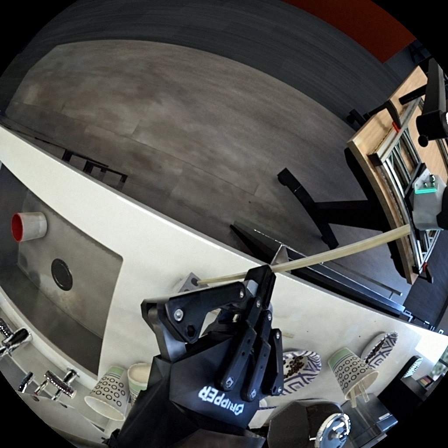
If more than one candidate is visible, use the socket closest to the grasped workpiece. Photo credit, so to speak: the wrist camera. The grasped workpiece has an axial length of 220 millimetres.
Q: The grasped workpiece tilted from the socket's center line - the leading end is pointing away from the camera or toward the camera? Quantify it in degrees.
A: Away, 7 deg

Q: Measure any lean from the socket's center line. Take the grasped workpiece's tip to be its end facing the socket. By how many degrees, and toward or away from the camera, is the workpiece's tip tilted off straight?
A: 7 degrees, away from the camera.

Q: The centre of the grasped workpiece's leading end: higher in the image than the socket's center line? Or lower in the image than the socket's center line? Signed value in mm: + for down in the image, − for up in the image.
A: +3.3

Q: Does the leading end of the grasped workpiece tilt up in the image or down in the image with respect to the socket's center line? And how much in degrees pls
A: Up, 18 deg

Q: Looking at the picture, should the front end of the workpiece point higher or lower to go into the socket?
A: lower
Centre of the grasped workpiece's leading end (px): (198, 282)
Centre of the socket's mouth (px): (195, 281)
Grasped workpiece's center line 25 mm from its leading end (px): (212, 280)
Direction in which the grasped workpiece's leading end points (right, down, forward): [-0.72, 0.31, 0.62]
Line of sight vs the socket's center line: 41 deg
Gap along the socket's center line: 2.4 mm
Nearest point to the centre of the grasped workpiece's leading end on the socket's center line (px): (196, 281)
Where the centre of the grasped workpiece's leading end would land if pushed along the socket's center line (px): (197, 283)
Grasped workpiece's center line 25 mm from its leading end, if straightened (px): (210, 273)
